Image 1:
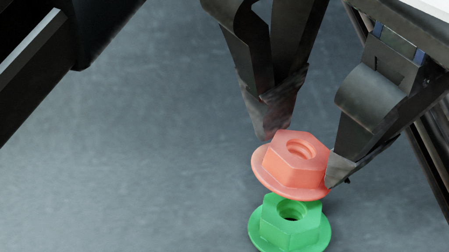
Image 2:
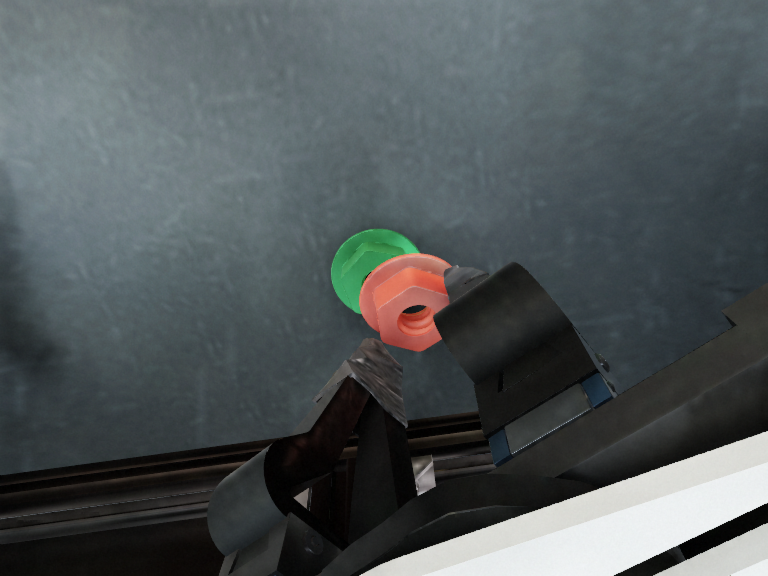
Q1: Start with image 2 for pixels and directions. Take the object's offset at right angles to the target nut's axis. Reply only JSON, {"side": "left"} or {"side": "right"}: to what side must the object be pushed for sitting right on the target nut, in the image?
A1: {"side": "left"}
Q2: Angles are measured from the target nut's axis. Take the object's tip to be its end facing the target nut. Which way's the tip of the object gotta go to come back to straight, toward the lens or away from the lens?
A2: Away
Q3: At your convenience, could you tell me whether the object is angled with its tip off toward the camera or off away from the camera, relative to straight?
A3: Toward
